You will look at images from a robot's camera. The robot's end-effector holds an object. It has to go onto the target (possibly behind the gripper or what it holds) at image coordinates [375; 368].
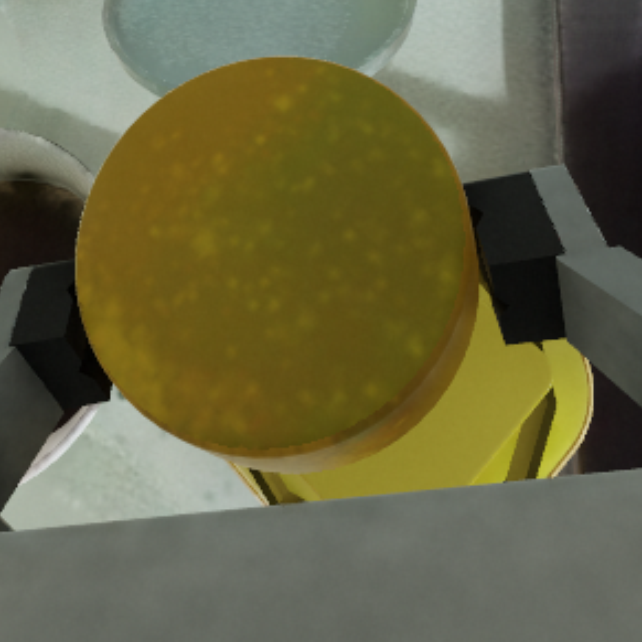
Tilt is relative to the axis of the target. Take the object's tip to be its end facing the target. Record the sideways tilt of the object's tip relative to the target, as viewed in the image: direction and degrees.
Right, 7.0°

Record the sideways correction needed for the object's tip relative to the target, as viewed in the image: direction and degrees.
Left, 7.0°

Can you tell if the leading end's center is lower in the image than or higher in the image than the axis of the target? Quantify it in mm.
16.1 mm higher

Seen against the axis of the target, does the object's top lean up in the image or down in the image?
Up

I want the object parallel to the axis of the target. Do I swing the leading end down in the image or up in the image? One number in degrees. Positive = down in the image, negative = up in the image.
-9.7

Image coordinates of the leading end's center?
[285, 265]

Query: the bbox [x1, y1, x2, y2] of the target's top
[200, 190, 569, 585]

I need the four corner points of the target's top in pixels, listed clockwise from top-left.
[361, 190], [569, 371], [393, 585], [200, 365]

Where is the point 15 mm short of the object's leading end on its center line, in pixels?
[263, 236]

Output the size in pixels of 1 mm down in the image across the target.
6.5

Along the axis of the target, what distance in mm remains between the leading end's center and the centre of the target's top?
Can't tell exactly when looking along the axis: probably 0 to 10 mm. A look from the side would help.

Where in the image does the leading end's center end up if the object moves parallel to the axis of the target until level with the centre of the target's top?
[289, 270]

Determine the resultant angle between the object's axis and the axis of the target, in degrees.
12.0
